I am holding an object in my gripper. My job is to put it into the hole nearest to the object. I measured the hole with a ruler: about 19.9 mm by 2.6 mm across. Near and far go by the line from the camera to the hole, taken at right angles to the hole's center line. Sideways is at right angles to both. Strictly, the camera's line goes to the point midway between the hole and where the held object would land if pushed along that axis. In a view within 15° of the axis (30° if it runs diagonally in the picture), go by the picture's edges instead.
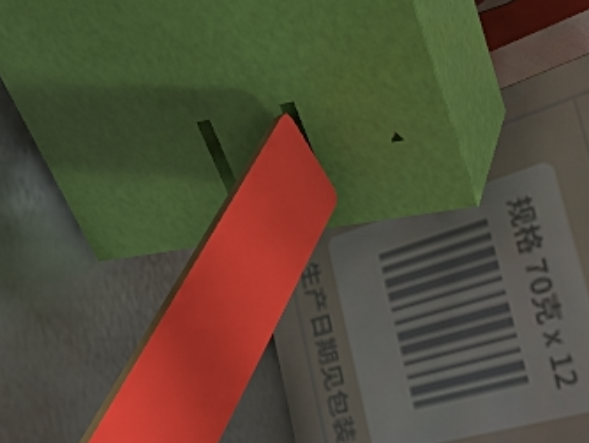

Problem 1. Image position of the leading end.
(309, 155)
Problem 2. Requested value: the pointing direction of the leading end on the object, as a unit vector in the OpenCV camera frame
[0.39, -0.68, 0.63]
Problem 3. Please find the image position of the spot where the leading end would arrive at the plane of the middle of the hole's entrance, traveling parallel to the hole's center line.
(316, 142)
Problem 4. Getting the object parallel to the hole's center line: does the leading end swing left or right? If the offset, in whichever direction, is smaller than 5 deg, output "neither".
neither
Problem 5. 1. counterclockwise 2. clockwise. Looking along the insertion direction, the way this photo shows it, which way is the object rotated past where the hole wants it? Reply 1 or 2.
1
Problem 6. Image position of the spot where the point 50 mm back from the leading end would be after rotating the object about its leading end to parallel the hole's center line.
(201, 353)
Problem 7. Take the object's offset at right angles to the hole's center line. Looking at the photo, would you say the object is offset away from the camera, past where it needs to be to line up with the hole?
No
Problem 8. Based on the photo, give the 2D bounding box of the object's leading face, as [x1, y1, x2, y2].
[278, 109, 339, 198]
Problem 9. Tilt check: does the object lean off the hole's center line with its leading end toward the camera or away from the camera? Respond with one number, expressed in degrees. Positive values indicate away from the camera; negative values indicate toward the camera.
-9.6
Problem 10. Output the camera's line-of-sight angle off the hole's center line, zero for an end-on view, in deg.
35.1 deg
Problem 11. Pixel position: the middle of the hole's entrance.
(306, 154)
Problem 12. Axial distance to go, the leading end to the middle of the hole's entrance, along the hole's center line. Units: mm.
4.1 mm
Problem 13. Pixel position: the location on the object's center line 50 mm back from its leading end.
(183, 387)
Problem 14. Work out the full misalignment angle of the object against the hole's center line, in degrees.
9.6 deg
